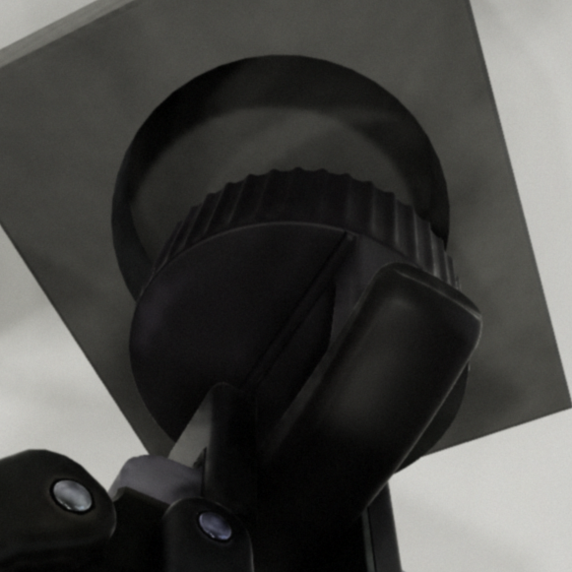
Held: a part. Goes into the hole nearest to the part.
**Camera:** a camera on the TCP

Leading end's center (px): (304, 314)
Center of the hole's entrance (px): (280, 237)
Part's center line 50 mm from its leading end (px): (279, 473)
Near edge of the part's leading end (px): (297, 165)
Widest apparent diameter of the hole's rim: 338 px
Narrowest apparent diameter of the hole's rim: 323 px
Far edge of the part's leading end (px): (310, 428)
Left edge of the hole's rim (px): (113, 246)
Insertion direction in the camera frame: [0.00, -0.60, 0.80]
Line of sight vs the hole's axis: 22.3°
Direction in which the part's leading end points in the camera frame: [0.12, -0.68, 0.72]
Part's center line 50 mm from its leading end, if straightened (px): (313, 448)
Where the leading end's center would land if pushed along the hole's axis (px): (303, 301)

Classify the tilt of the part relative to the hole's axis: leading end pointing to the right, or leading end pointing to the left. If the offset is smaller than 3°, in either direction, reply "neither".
Right

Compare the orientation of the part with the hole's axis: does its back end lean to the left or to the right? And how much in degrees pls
Left, 7.0°

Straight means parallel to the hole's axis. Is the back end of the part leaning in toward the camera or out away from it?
away

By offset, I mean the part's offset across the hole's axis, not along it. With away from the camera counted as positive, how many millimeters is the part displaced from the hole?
15.6 mm

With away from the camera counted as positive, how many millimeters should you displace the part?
-15.6 mm
